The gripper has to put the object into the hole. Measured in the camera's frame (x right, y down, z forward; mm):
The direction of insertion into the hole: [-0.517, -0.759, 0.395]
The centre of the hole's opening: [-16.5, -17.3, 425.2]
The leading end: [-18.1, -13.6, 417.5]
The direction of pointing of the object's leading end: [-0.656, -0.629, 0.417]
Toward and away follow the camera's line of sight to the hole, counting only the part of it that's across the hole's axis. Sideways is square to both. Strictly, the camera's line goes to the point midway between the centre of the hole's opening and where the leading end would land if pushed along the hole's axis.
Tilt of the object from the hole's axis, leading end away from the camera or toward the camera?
away

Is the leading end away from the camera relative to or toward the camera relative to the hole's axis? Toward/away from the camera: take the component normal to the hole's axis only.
toward

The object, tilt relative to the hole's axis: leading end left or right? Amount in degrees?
left, 11°

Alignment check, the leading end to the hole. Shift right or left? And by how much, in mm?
right, 3 mm
